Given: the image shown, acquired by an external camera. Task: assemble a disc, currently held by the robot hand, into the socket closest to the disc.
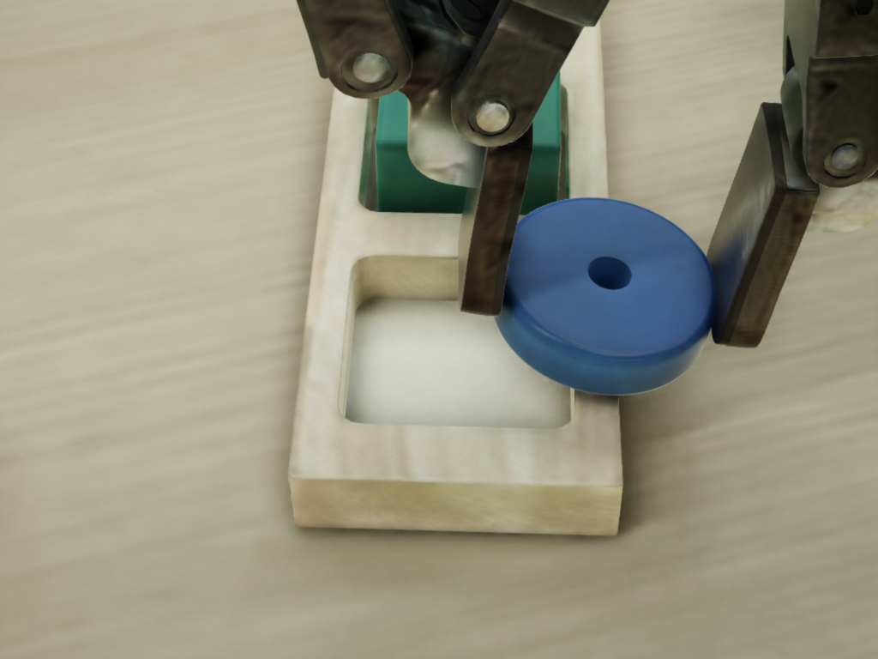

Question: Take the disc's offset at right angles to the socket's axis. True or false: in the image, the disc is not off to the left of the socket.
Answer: True
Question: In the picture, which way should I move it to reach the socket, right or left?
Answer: left
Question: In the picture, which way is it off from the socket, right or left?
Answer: right
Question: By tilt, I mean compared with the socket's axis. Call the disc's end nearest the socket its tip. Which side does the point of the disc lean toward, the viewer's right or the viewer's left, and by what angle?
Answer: The viewer's left, 7.5°
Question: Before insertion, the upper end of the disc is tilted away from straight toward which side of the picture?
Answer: Right
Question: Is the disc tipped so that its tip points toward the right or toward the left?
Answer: Its tip points toward the left.
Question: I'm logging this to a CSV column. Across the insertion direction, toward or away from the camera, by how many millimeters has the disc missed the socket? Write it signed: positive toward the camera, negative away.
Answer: -4
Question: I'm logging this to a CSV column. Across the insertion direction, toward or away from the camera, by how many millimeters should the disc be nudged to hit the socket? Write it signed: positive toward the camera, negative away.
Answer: 4
